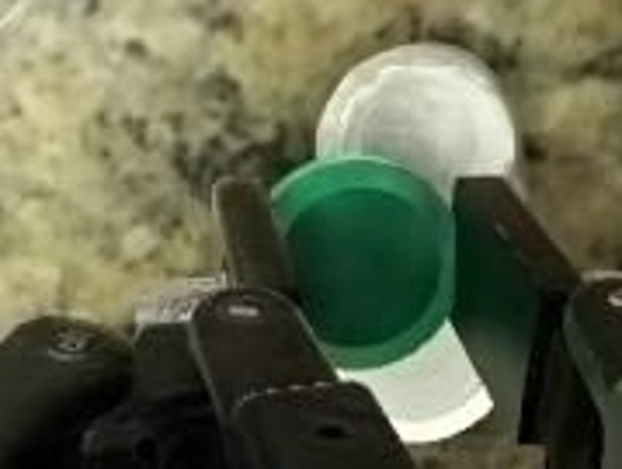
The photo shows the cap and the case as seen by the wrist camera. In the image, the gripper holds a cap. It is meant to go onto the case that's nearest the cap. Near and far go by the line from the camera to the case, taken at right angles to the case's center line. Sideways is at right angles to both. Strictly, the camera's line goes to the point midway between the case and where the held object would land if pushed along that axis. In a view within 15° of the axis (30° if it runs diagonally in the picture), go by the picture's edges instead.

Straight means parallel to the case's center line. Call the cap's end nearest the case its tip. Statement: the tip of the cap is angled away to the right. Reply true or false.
false
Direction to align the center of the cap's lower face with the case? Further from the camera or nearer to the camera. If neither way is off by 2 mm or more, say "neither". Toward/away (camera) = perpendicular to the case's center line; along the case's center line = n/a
nearer
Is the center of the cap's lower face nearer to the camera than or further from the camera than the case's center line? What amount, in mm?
further, 6.1 mm
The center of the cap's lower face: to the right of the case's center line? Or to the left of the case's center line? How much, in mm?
left, 17.5 mm
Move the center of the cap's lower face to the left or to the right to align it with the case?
right
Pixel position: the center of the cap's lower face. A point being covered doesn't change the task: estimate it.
(346,256)
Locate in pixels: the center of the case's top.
(426,152)
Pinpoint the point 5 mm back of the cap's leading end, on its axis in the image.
(353,263)
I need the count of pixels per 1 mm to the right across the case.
6.7
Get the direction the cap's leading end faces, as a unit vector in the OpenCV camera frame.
[-0.04, -0.21, 0.98]
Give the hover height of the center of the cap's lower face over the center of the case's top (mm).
9.3 mm
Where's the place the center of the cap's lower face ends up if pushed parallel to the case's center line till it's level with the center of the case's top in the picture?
(340,237)
